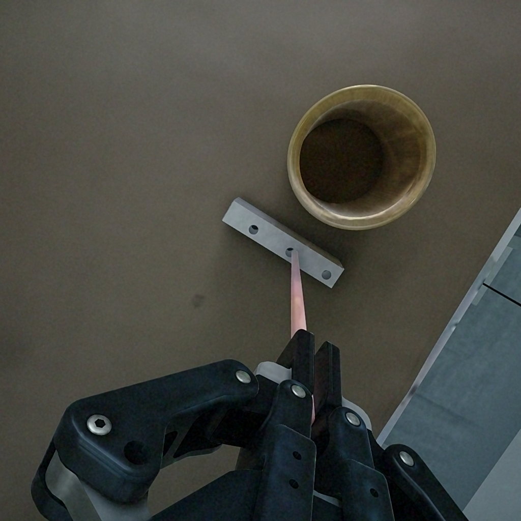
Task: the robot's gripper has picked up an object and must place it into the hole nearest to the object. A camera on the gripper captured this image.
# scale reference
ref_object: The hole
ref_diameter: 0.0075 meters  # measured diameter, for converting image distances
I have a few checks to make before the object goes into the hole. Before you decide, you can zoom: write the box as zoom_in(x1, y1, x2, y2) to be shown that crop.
zoom_in(240, 200, 340, 300)
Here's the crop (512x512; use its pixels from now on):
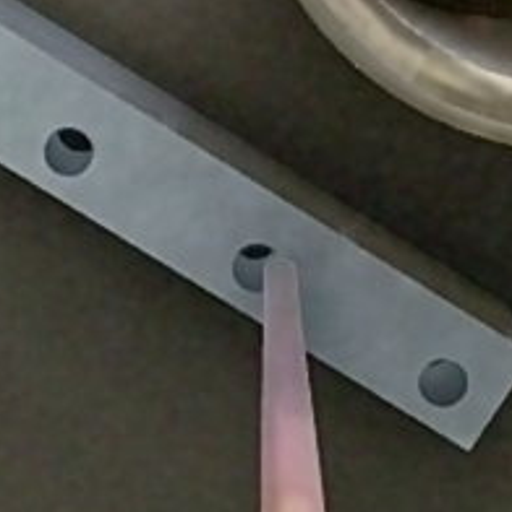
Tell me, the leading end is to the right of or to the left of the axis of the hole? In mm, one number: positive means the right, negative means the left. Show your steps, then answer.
Leading end at (279, 268), hole at (256, 268)
Gap along the axis ≈ 1.2 mm
Pushed straight in, it lands at (279, 267)
Its miss has a component of 22.5 px to the right
Scale that way ≈ 6.67 px/mm
Offset = 22.5 / 6.67 = 3.4 mm
Answer: +3.4
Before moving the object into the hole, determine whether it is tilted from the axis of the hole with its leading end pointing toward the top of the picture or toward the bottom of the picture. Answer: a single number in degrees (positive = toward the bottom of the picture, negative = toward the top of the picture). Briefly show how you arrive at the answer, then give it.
Leading end at (279, 268)
50 mm back along its center line: (284, 362)
If it were straight, that would be at (286, 334)
The difference has a component of 27.8 px toward the bottom of the picture
At about 7.47 px/mm, that's 27.8 / 7.47 = 3.7 mm
Its tail end leans asin(3.7 / 50) = 4° that way, so its leading end points toward the top of the picture
Answer: -4
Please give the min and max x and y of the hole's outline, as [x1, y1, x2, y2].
[231, 243, 281, 292]
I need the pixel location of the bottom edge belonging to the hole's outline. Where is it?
(256, 292)
